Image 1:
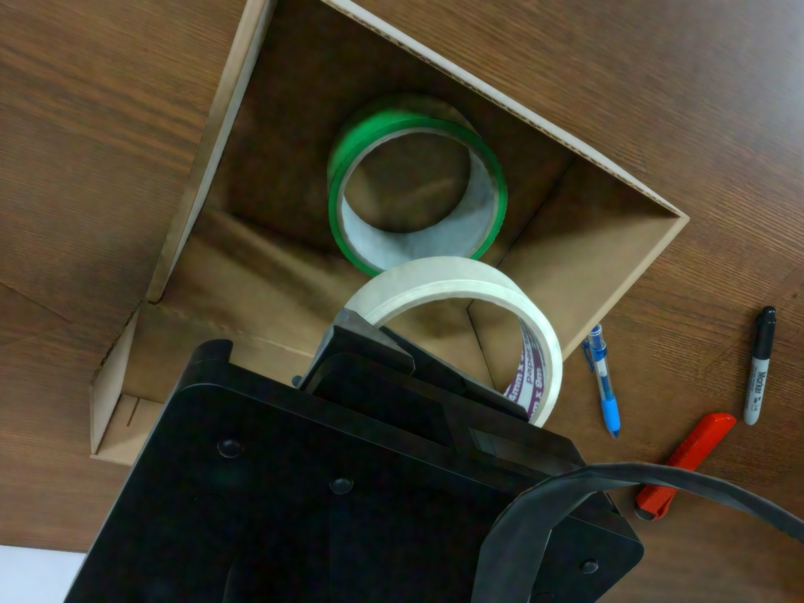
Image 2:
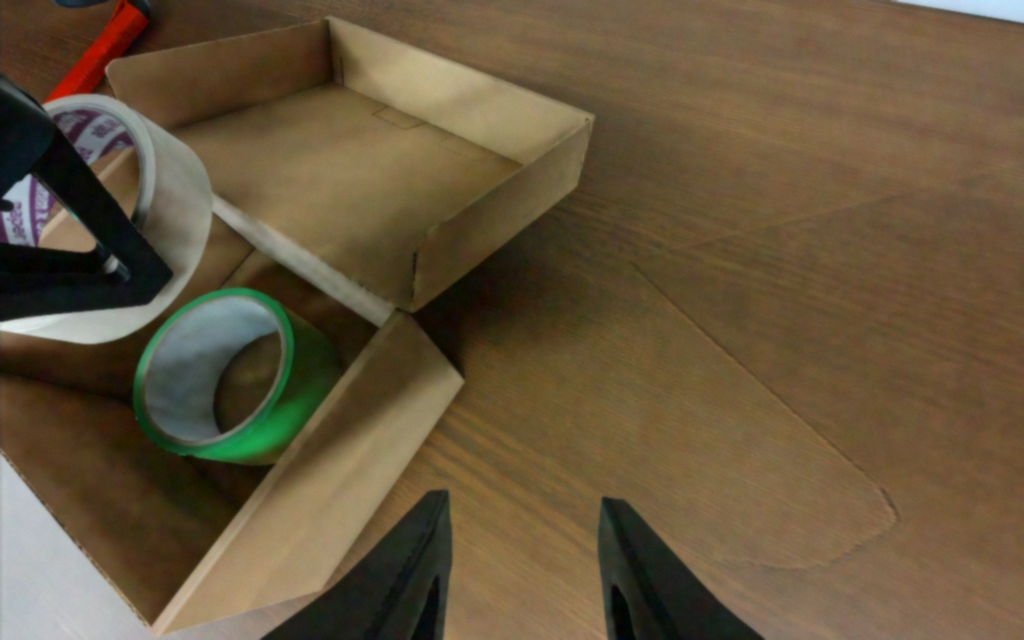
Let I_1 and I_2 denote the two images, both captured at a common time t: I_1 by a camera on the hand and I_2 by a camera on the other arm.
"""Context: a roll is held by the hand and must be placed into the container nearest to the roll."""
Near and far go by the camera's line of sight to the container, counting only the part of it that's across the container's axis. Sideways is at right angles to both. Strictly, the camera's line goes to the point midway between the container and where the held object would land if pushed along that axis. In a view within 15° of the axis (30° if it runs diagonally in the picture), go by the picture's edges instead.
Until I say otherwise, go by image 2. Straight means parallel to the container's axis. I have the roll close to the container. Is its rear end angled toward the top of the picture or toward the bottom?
Bottom
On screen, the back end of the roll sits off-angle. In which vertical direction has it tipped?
Down
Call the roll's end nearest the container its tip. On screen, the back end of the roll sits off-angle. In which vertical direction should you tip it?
Up
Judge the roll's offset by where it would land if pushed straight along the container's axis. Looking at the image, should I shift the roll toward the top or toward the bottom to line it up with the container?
Shift it toward the bottom of the image.
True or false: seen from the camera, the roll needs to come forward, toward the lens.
True
